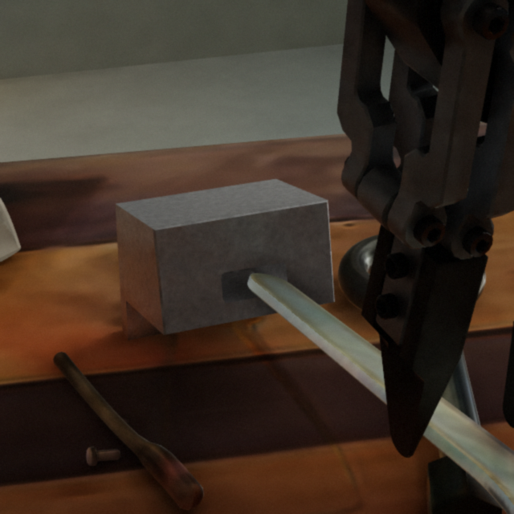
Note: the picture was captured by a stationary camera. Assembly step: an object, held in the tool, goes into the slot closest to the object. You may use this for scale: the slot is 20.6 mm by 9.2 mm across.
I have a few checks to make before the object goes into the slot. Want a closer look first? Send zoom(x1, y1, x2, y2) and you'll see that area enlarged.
zoom(200, 230, 380, 410)
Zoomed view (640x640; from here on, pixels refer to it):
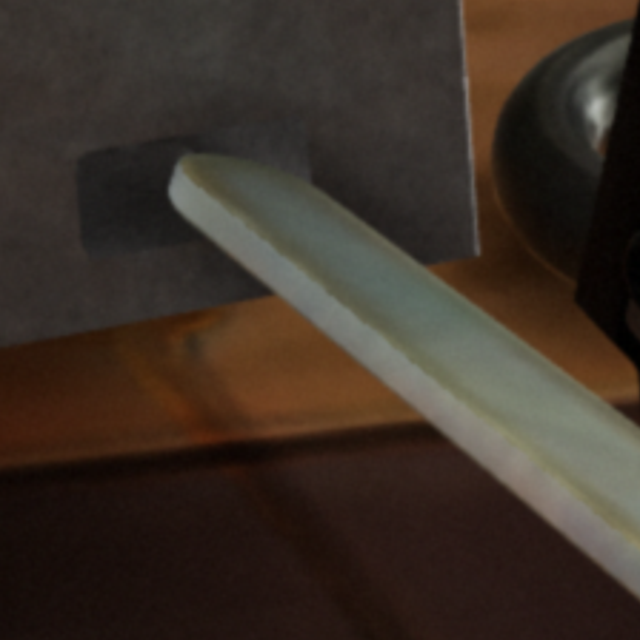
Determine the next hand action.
Swing the object's back end 9° to the left and 11° toward the top of the picture, pivoting on its leading end. Twist it 19° anticlockwise, as seen from its back end. Move the object 2.4 mm toward the bottom of the picture. Then guide it straight in.
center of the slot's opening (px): (195, 187)
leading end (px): (211, 171)
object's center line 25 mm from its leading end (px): (369, 294)
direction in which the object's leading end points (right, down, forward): [-0.49, -0.37, 0.79]
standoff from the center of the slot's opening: 4.3 mm
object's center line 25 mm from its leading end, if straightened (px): (328, 243)
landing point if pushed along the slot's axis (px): (192, 159)
